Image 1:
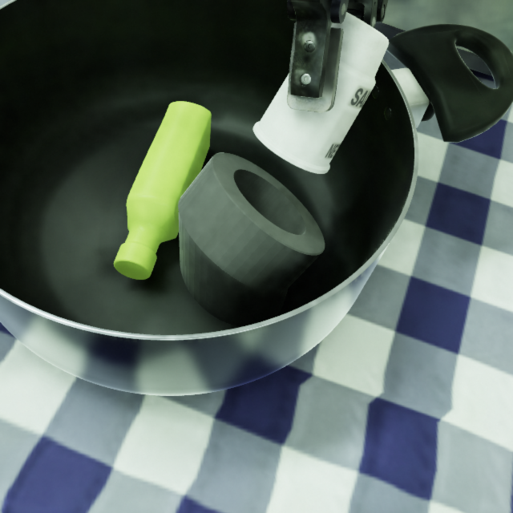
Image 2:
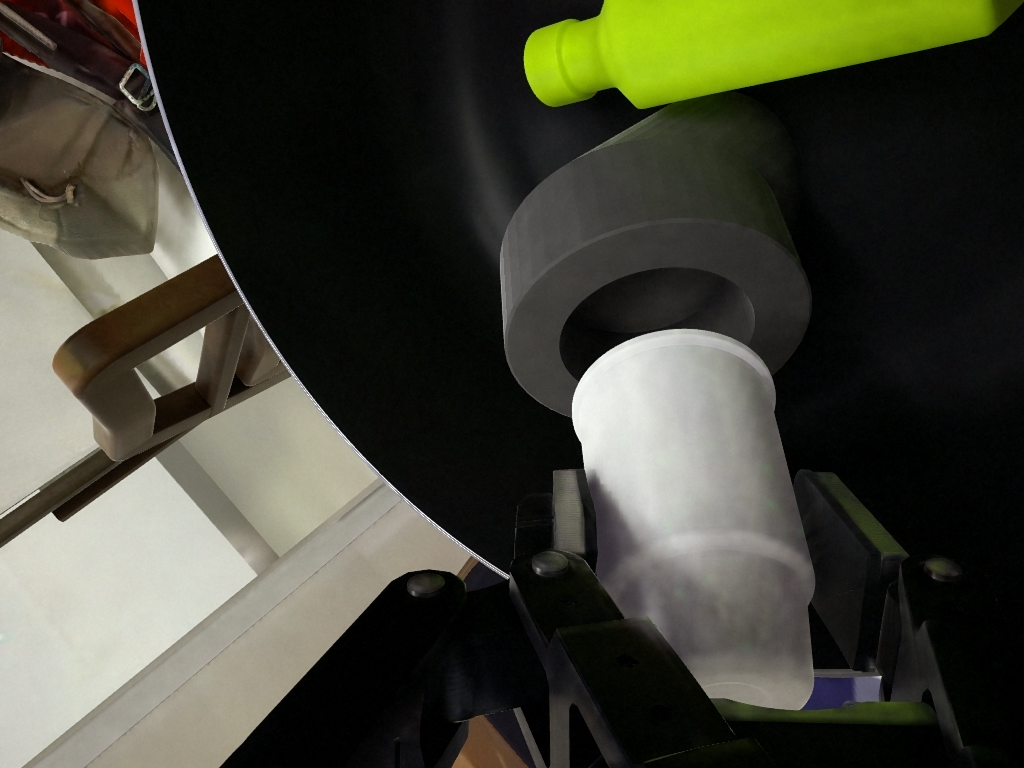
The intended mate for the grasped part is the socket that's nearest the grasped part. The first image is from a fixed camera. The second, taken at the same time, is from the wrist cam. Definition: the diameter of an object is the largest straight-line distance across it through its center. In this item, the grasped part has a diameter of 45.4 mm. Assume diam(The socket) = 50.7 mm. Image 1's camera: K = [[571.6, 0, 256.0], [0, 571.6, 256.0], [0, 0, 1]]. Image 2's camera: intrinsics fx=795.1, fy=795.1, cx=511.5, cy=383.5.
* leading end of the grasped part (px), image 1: [290, 149]
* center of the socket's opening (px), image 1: [270, 201]
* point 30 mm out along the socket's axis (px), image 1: [306, 160]
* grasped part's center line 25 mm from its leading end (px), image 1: [315, 107]
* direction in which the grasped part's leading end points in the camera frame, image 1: [-0.47, 0.76, 0.44]
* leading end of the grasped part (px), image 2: [671, 405]
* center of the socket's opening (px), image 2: [656, 339]
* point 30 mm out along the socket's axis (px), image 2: [676, 433]
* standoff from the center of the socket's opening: 29.1 mm
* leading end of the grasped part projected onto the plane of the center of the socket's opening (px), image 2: [651, 313]
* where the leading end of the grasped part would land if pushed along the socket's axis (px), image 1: [256, 189]
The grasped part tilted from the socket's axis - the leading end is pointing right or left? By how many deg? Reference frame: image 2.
right, 1 deg
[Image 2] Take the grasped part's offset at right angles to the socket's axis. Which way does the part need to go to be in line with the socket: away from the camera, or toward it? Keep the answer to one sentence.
It needs to go away from the camera.
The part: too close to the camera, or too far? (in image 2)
Too close
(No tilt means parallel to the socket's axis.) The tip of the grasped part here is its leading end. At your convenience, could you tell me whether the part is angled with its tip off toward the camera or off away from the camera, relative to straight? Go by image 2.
Away
